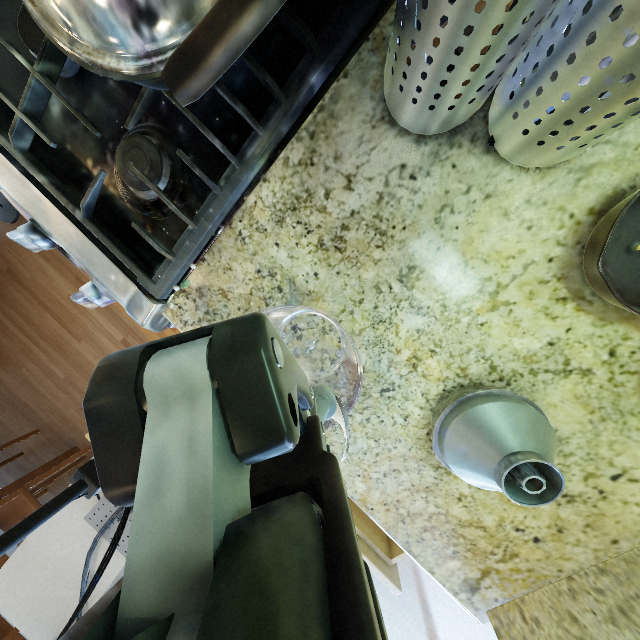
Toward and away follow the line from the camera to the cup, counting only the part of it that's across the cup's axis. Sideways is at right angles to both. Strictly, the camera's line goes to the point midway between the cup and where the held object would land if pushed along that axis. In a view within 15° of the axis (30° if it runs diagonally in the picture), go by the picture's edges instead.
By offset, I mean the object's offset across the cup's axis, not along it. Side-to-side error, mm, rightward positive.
34.3 mm

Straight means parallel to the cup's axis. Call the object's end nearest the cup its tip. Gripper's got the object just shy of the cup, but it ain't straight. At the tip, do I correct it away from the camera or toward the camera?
Toward

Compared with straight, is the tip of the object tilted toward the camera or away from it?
The tip is tilted 5.1° away from the camera.

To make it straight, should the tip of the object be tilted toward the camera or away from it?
The tip should be tilted 5.1° toward the camera.

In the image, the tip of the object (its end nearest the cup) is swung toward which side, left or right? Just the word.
right

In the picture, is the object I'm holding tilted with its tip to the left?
No
